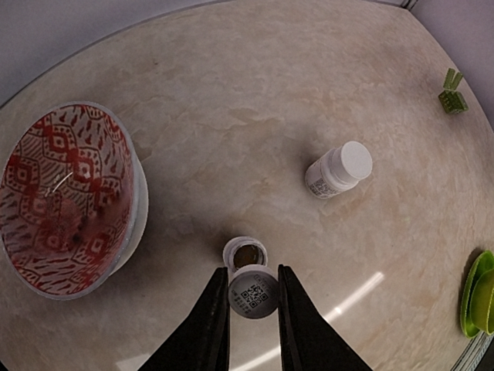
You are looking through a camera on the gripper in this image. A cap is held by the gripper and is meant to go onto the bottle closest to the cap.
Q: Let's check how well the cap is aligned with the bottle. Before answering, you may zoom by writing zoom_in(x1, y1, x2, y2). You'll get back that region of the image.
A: zoom_in(180, 230, 300, 350)
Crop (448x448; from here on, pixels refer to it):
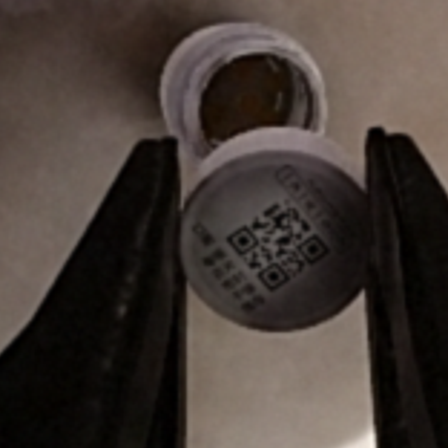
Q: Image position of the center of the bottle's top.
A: [260, 113]
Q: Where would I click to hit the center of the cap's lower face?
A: [279, 217]
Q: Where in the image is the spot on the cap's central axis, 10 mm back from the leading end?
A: [278, 241]
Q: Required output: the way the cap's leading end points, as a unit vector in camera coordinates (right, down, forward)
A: [0.05, 0.15, 0.99]
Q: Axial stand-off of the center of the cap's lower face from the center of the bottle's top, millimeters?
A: Can't tell exactly when looking along the axis: roughly 14 to 28 mm. A side view would help.
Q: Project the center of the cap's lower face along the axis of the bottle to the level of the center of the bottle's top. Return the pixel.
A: [258, 191]
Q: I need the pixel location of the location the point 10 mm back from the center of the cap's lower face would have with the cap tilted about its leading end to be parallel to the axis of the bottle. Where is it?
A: [292, 234]
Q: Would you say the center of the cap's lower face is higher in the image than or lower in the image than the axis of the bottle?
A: Lower
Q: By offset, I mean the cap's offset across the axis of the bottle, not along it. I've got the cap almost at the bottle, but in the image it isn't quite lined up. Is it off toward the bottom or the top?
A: bottom
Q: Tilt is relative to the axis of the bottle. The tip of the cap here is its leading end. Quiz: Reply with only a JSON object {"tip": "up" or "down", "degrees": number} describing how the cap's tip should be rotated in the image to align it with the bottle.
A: {"tip": "down", "degrees": 5}
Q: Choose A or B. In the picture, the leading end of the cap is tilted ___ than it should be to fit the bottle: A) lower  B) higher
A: B
